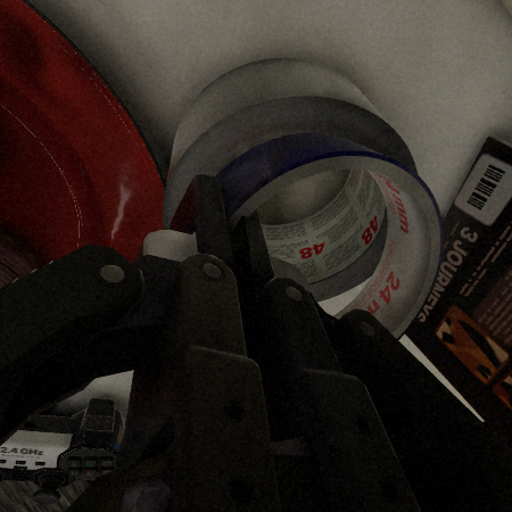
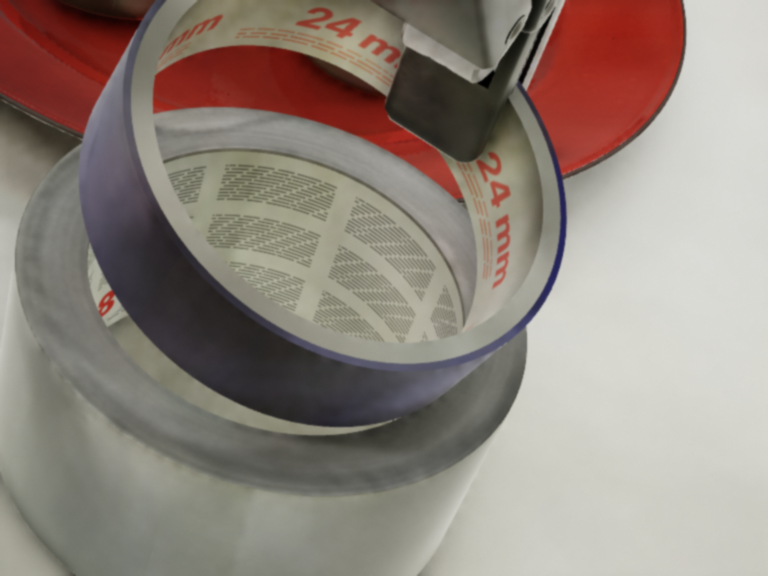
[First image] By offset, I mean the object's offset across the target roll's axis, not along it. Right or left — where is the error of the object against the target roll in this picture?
Left
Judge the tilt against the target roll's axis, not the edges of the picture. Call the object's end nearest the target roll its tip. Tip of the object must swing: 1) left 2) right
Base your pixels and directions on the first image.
2
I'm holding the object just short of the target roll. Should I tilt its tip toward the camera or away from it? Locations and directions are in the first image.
Toward the camera.
